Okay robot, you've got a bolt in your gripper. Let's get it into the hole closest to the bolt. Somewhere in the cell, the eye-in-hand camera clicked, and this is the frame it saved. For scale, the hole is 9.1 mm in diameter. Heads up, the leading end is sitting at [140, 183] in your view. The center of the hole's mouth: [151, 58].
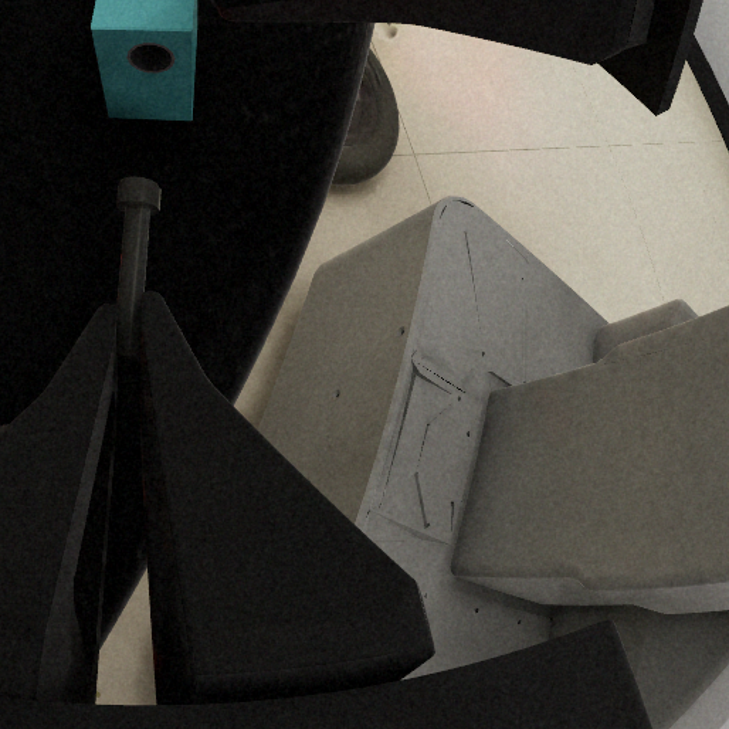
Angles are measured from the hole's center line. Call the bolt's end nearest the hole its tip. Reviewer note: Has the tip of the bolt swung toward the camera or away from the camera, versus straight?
The tip has swung 5° toward the camera.
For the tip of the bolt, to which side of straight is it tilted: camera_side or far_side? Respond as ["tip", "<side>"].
["tip", "camera_side"]
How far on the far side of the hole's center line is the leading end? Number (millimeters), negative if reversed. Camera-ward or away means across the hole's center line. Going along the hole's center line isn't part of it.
+0.1
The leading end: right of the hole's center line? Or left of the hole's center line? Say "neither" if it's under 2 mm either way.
neither
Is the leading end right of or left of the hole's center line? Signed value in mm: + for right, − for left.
+0.4
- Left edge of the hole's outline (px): [129, 56]
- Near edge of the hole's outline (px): [152, 44]
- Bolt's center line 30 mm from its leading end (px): [125, 340]
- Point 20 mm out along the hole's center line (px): [142, 136]
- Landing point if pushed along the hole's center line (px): [152, 59]
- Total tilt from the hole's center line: 5°
